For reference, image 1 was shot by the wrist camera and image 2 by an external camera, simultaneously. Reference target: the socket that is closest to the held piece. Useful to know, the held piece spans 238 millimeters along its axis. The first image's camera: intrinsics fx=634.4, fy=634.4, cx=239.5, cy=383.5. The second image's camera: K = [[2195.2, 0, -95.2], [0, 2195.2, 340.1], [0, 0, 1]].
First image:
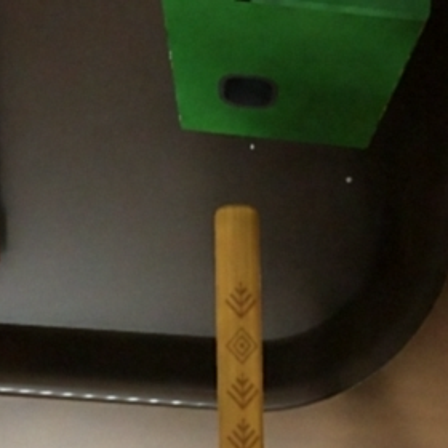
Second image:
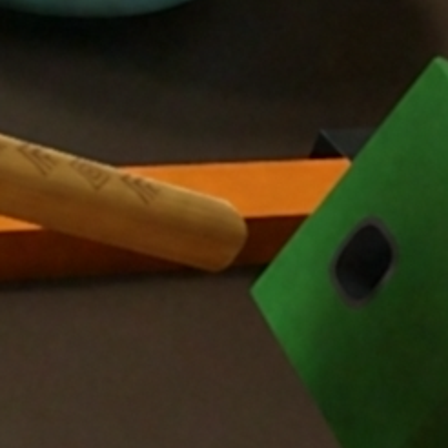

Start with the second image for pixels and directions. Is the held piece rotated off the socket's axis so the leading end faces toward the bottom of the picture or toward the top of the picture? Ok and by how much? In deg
Up, 3 deg

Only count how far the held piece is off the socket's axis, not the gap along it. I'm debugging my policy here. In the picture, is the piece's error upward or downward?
Downward

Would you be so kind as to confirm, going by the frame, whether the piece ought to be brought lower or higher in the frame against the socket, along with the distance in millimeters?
Higher, 2.6 mm

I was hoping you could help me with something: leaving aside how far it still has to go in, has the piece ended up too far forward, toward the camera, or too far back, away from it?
back

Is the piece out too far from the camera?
Yes

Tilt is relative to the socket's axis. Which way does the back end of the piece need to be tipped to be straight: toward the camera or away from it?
The back end needs to be tipped away from the camera.
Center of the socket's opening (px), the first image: x=248, y=92
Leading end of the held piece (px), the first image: x=236, y=210
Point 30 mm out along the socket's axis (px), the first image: x=228, y=277
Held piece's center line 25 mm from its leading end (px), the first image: x=239, y=365
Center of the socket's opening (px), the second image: x=363, y=262
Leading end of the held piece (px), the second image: x=225, y=237
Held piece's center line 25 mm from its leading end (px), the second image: x=50, y=189
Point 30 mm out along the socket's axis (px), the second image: x=155, y=185
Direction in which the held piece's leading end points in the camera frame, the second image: [0.79, 0.17, 0.59]
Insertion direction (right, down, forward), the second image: [0.82, 0.25, 0.51]
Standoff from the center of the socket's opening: 18.2 mm
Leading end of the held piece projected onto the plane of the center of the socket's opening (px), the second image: x=348, y=282
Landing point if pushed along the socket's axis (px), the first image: x=248, y=102
